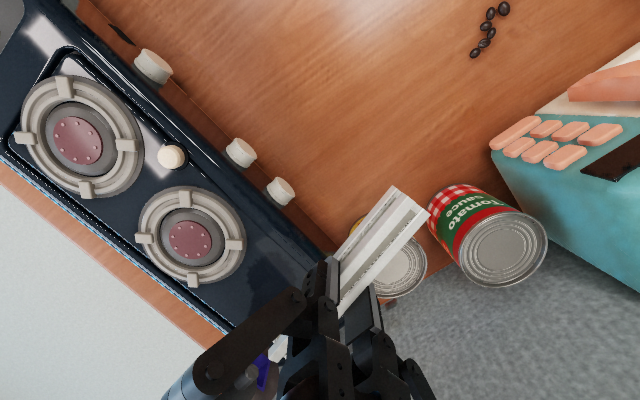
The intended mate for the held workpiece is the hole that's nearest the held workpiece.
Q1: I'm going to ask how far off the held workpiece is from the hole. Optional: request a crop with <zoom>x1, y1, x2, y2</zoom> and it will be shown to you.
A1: <zoom>190, 290, 300, 400</zoom>
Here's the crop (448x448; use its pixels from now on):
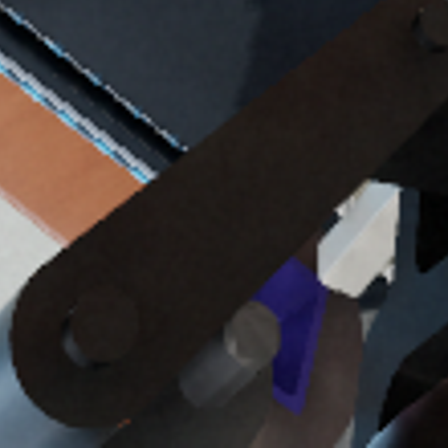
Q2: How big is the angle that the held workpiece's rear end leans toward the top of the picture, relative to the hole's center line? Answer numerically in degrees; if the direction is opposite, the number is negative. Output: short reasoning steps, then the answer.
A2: Leading end at (370, 248)
10 mm back along its center line: (406, 206)
If it were straight, that would be at (413, 216)
The difference has a component of 12.1 px toward the top of the picture
At about 6.44 px/mm, that's 12.1 / 6.44 = 1.9 mm
Its rear end leans asin(1.9 / 10) = 11° that way, so its leading end points toward the bottom of the picture
Final answer: 11
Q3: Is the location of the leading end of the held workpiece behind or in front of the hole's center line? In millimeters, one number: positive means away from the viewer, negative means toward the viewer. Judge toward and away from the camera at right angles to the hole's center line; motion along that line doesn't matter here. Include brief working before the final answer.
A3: Leading end at (370, 248), hole at (262, 306)
Gap along the axis ≈ 32.1 mm
Pushed straight in, it lands at (242, 343)
Its miss has a component of 36.0 px toward the viewer
Scale that way ≈ 4.26 px/mm
Offset = 36.0 / 4.26 = 8.5 mm
Final answer: -8.5
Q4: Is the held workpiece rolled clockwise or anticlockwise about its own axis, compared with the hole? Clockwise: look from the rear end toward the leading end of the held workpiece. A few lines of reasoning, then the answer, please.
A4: Across its leading end, its midline runs from (317, 226) to (421, 268)
Matched to the hole, that would run from (318, 217) to (422, 278)
So it's rolled about 11° anticlockwise
Final answer: Anticlockwise
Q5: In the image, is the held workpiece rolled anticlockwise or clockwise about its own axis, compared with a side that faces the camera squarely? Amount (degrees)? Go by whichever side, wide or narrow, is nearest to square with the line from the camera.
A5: Anticlockwise, 35°
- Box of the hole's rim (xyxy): [198, 220, 319, 399]
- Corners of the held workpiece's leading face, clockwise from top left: (316, 175), (415, 217), (428, 325), (319, 282)
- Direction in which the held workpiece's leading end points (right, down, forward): [-0.61, 0.77, 0.17]
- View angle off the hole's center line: 49°
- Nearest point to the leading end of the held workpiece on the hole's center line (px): (386, 213)
